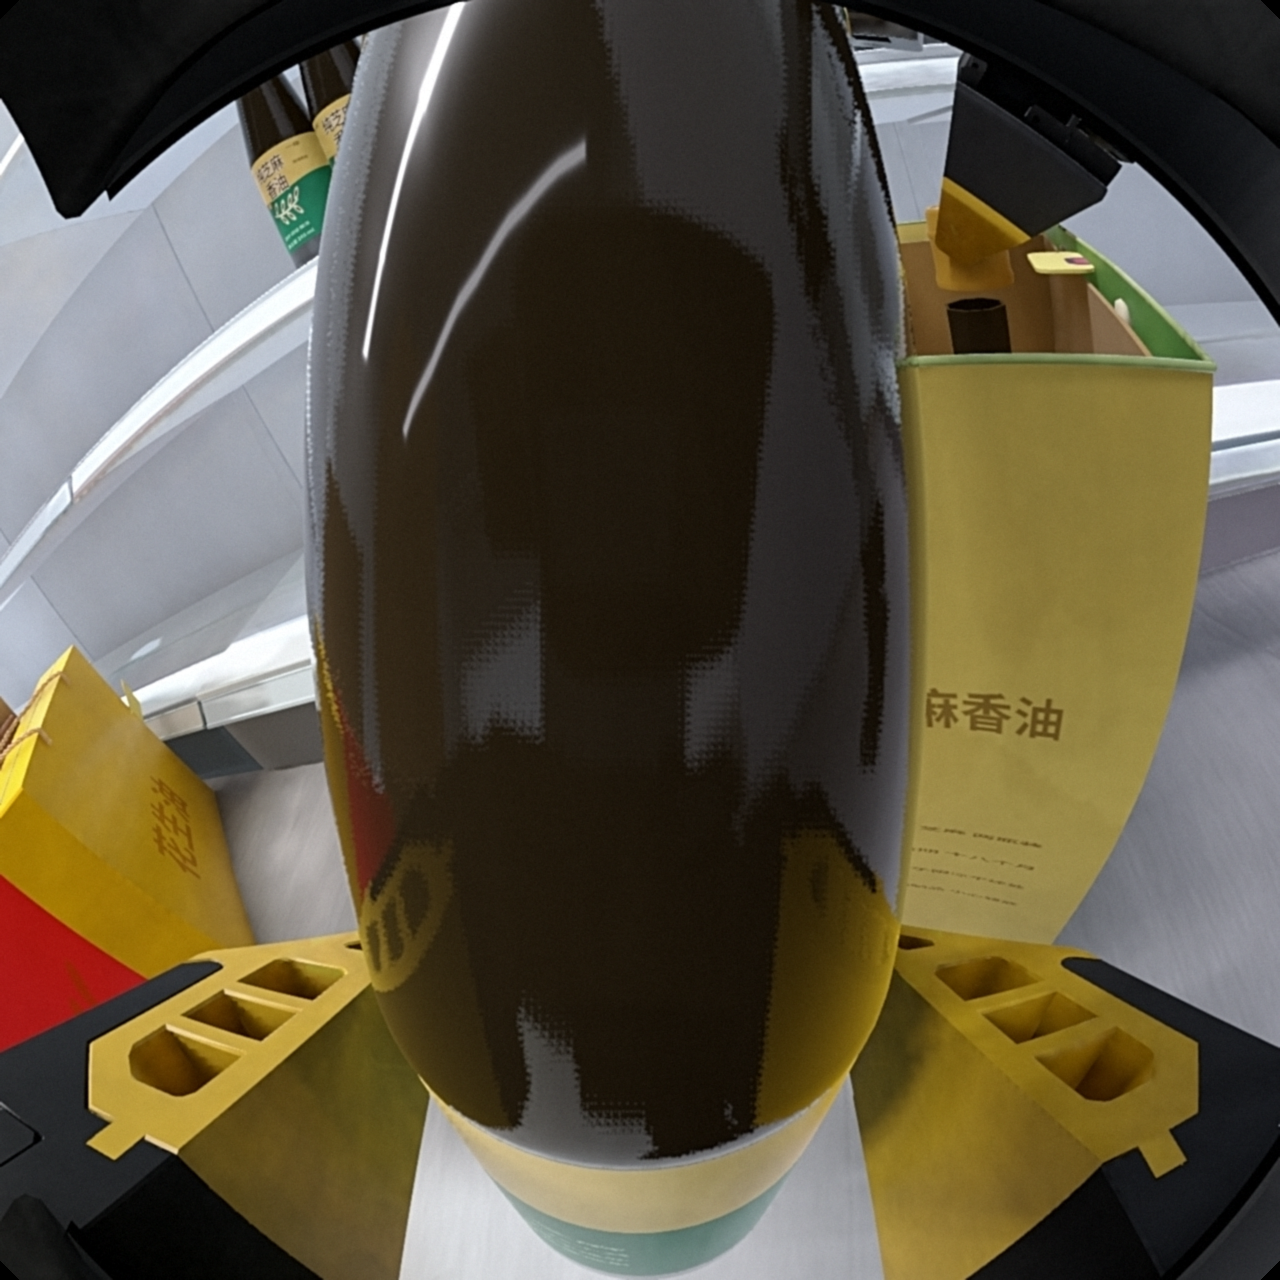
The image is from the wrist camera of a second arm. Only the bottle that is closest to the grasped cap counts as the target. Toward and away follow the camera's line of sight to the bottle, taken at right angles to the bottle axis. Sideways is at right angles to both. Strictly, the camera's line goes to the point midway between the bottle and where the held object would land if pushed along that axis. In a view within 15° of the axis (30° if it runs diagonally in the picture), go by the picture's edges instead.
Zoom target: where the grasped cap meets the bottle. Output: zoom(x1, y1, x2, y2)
zoom(900, 210, 1020, 330)
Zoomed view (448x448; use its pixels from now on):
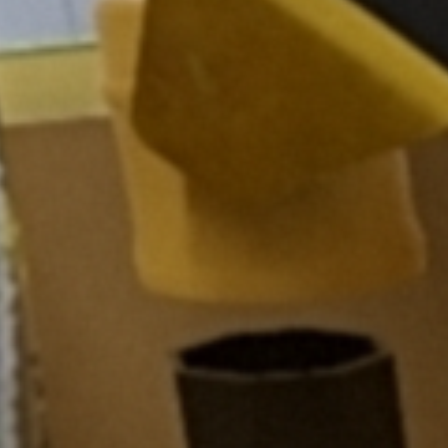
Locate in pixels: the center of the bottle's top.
(277,351)
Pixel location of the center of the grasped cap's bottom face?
(282,270)
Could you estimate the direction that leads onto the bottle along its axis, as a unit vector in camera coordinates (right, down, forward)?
[0.34, 0.74, 0.58]
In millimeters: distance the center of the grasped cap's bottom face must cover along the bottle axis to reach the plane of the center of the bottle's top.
10.3 mm
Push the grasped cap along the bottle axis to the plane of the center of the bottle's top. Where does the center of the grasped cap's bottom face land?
(296,355)
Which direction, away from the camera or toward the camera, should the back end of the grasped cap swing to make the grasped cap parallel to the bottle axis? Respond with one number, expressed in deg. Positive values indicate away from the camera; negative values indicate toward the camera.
1
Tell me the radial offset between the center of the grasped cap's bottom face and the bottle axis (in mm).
3.7 mm
